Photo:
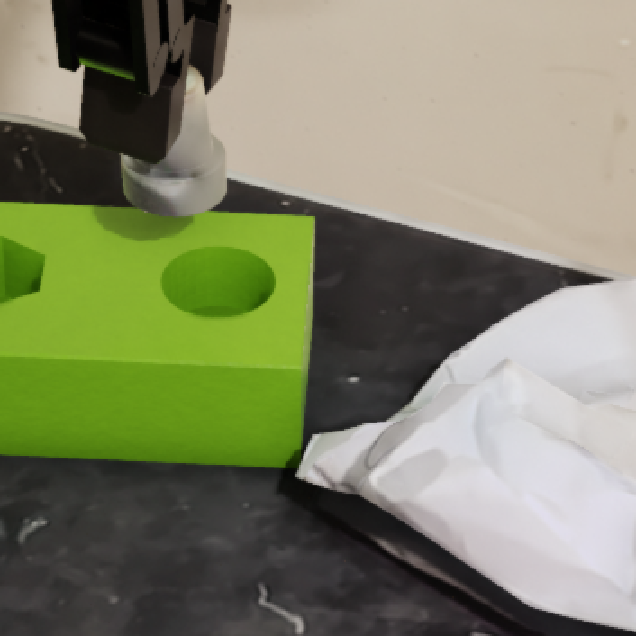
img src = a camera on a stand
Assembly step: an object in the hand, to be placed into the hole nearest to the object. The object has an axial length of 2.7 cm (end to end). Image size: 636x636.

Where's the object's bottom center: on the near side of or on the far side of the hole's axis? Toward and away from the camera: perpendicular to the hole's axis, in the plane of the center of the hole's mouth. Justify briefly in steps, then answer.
Bottom at (174, 189), hole at (218, 281)
Gap along the axis ≈ 20.8 mm
Pushed straight in, it lands at (176, 269)
Its miss has a component of 12.5 px to the far side
Scale that way ≈ 3.2 px/mm
Offset = 12.5 / 3.2 = 3.9 mm
So: far side

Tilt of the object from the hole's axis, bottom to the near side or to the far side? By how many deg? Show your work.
If it were straight, the object would be seen about 51° from end-on
It's seen about 56° from end-on
Its tail end leans 56 - 51 = 5° to the far side, so its bottom points to the near side
So: 5° to the near side

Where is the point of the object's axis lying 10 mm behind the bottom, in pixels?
(174, 146)

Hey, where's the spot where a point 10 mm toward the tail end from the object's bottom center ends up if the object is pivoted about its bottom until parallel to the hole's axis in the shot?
(174, 149)
